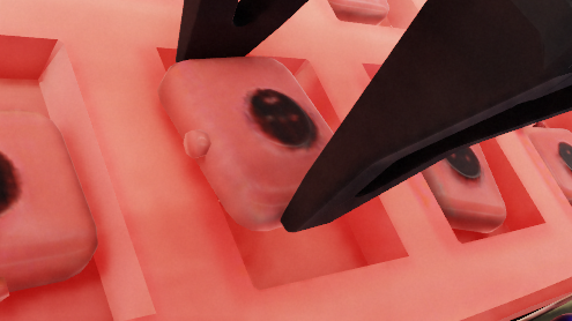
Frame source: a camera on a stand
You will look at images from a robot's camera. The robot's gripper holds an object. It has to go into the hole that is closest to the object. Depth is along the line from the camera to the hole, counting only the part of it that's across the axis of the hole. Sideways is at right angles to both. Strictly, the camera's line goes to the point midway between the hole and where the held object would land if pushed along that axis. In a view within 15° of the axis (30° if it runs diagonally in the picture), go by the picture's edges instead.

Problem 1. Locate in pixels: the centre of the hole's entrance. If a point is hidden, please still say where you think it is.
(286, 155)
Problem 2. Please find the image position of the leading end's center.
(253, 146)
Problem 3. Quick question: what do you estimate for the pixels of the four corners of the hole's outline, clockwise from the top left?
(154, 46), (308, 59), (410, 257), (254, 292)
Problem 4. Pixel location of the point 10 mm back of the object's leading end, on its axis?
(275, 117)
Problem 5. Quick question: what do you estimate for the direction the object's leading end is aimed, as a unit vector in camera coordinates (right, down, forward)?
[-0.55, 0.65, 0.53]
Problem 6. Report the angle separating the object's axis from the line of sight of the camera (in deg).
50 deg
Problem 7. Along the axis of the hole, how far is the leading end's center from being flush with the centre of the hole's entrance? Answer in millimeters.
4 mm
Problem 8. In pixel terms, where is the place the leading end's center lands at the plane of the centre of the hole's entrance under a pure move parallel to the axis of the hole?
(244, 156)
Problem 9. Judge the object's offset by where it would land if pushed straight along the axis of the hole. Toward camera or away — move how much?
10 mm away from the camera.
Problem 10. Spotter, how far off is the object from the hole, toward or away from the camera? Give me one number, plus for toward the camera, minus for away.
+10 mm
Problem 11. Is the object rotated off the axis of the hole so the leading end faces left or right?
right
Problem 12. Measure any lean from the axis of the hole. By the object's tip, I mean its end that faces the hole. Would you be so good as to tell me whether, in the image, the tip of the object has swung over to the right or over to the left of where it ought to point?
It has swung 5° over to the right.
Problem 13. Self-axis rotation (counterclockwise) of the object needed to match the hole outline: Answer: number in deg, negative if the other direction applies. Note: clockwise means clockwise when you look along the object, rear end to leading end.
-7
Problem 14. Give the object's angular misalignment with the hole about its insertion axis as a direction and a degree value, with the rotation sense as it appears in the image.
anticlockwise 7 deg
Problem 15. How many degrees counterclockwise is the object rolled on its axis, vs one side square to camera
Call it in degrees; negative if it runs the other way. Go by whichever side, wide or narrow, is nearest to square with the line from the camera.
-31
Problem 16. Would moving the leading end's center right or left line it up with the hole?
right
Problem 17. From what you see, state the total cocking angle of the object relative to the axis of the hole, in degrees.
5 deg
